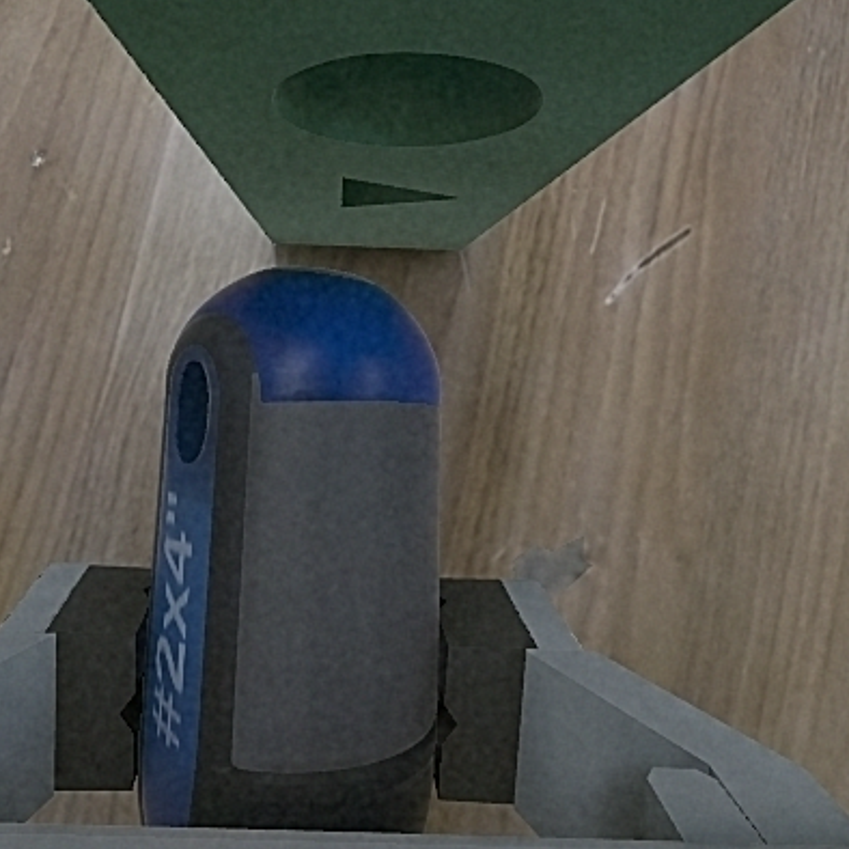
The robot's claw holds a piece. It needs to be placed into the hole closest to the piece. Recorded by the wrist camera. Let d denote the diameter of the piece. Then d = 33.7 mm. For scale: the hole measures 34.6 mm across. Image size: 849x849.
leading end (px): [309, 274]
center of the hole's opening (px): [404, 108]
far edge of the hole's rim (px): [395, 146]
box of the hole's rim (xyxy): [271, 52, 542, 146]
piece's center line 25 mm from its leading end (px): [300, 474]
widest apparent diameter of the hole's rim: 270 px
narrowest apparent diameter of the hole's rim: 94 px
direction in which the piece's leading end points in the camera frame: [0.04, -0.98, 0.18]
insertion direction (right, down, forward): [0.04, -1.00, 0.06]
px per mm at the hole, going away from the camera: 2.7
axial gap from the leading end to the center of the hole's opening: 22 mm
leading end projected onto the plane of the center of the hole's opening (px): [317, 104]
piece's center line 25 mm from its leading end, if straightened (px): [300, 470]

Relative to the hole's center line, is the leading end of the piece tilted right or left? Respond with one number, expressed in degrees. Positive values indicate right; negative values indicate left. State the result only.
-1

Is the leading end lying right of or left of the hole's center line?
left

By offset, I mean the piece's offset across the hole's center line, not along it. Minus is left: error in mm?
-11 mm

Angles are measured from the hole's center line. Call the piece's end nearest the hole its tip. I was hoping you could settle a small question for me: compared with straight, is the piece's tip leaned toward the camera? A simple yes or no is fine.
No
